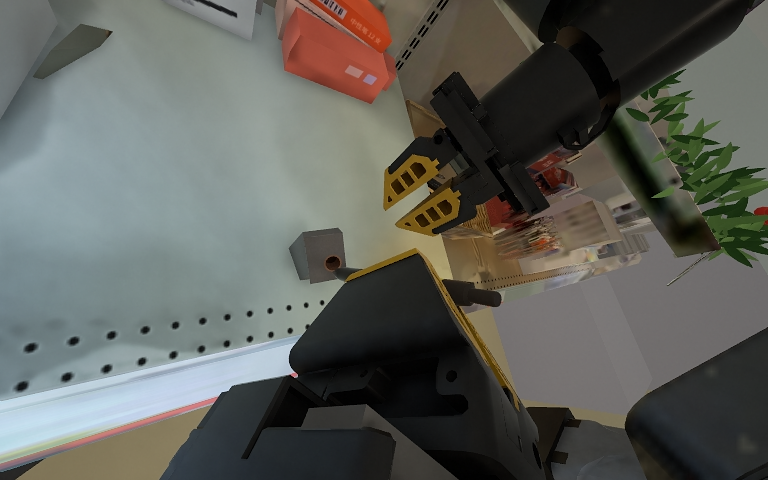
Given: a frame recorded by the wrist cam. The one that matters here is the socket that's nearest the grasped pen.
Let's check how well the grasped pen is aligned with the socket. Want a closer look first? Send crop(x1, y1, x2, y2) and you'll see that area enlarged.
crop(300, 220, 400, 320)
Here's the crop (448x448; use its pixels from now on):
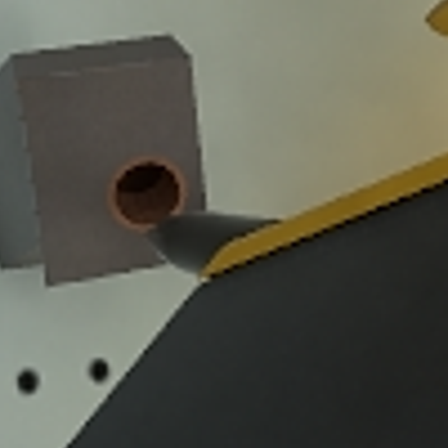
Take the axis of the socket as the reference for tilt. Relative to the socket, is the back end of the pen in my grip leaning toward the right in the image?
Yes
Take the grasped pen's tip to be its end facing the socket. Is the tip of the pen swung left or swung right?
It's swung left.
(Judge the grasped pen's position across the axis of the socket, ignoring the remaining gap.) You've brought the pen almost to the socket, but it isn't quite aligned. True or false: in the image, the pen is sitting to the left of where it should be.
True
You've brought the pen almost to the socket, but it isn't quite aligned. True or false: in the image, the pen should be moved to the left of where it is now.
False
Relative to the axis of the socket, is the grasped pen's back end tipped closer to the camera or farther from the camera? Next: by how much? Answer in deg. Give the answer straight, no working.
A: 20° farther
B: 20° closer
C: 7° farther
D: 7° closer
D
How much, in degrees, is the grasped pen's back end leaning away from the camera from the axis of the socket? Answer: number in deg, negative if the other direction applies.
-7
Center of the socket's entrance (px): (147, 194)
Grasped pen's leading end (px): (153, 235)
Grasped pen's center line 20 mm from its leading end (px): (202, 243)
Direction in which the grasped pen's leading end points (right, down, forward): [-0.59, 0.04, 0.81]
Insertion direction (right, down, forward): [-0.32, -0.21, 0.92]
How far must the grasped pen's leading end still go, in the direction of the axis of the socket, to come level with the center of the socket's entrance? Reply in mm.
Can't tell exactly from this far: about 13 to 37 mm. A closer look would help.
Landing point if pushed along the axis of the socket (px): (140, 204)
